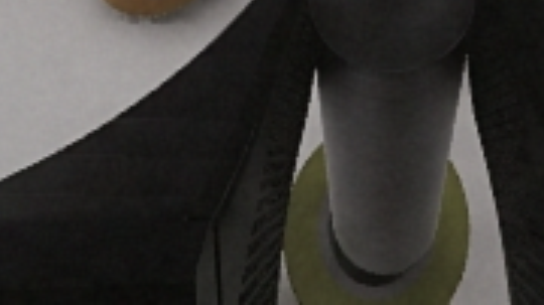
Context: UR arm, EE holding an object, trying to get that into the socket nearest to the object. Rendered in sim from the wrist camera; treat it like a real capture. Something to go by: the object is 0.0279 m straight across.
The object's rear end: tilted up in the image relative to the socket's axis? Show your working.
Leading end at (385,209)
50 mm back along its center line: (388,121)
If it were straight, that would be at (389,176)
The difference has a component of 55.0 px up in the image
At about 5.56 px/mm, that's 55.0 / 5.56 = 9.9 mm
Its rear end leans asin(9.9 / 50) = 11° that way, so its leading end points down in the image
=> yes

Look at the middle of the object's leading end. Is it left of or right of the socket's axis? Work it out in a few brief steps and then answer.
Leading end at (385,209), socket at (377,222)
Gap along the axis ≈ 26.3 mm
Pushed straight in, it lands at (384,221)
Its miss has a component of 6.8 px right
Scale that way ≈ 3.41 px/mm
Offset = 6.8 / 3.41 = 2.0 mm
=> right
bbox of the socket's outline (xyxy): [328, 165, 425, 286]
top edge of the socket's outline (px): (379,165)
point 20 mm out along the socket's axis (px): (377,213)
